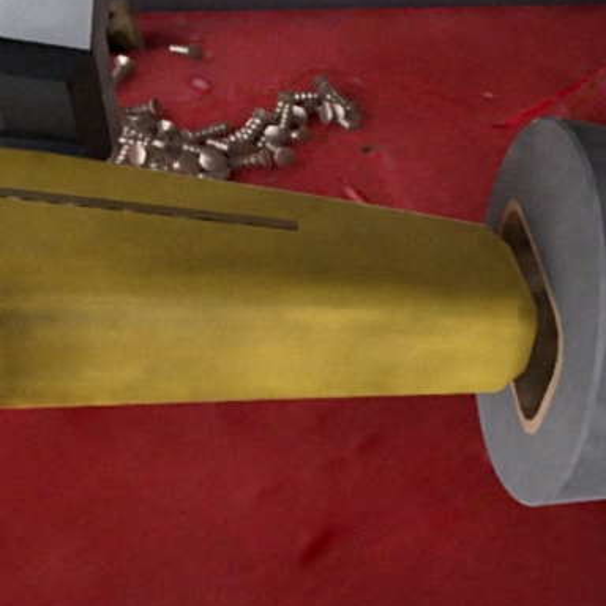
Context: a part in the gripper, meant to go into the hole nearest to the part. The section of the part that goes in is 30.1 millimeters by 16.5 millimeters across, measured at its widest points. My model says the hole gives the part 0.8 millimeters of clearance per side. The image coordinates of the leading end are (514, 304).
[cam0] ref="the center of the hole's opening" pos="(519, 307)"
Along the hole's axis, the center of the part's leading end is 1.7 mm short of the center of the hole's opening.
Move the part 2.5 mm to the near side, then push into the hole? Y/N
No. That move goes the wrong way. Turn the part 11° clockwise, as seen from its rear end. Move the part 2.5 mm to the far side. Then slide it straight in.
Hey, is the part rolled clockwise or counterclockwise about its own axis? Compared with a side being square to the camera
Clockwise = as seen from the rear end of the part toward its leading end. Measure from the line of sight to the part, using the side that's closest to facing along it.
clockwise
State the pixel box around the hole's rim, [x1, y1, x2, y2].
[491, 210, 558, 420]
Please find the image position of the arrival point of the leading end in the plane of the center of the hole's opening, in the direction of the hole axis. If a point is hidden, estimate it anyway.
(525, 304)
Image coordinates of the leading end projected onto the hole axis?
(508, 307)
